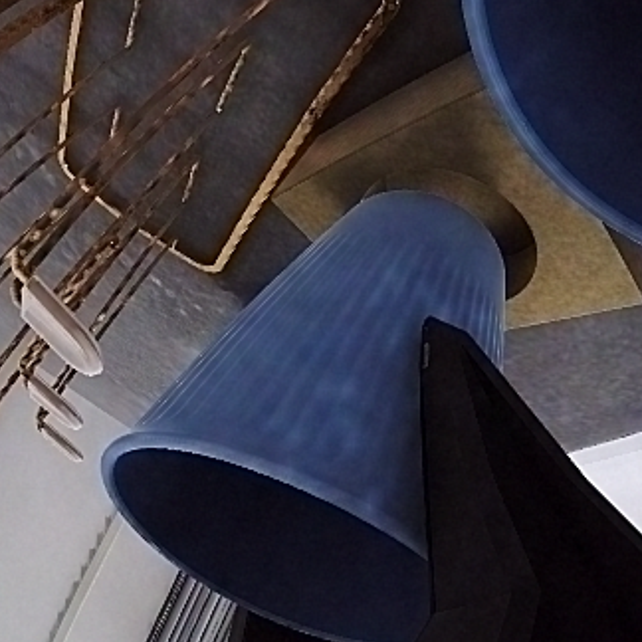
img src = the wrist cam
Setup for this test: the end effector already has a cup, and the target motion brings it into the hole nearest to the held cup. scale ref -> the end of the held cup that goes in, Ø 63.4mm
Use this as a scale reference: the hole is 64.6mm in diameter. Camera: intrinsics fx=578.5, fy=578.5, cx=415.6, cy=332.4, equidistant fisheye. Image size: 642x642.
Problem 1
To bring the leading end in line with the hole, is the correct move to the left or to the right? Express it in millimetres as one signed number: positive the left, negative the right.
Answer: -4.9
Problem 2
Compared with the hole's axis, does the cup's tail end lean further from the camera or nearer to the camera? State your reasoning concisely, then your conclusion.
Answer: Leading end at (418, 266)
50 mm back along its center line: (367, 377)
If it were straight, that would be at (358, 396)
The difference has a component of 17.1 px nearer to the camera
At about 1.68 px/mm, that's 17.1 / 1.68 = 10.2 mm
Its tail end leans asin(10.2 / 50) = 12° that way, so its leading end points further from the camera
Final answer: nearer
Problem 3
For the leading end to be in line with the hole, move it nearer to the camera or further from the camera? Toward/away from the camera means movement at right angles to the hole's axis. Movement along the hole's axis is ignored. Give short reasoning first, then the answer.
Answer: Leading end at (418, 266), hole at (445, 243)
Gap along the axis ≈ 17.9 mm
Pushed straight in, it lands at (435, 230)
Its miss has a component of 8.5 px nearer to the camera
Scale that way ≈ 1.99 px/mm
Offset = 8.5 / 1.99 = 4.3 mm
Final answer: further
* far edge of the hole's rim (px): (421, 294)
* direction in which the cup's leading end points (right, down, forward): [0.27, -0.65, 0.71]
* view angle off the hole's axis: 47°
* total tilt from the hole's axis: 12°
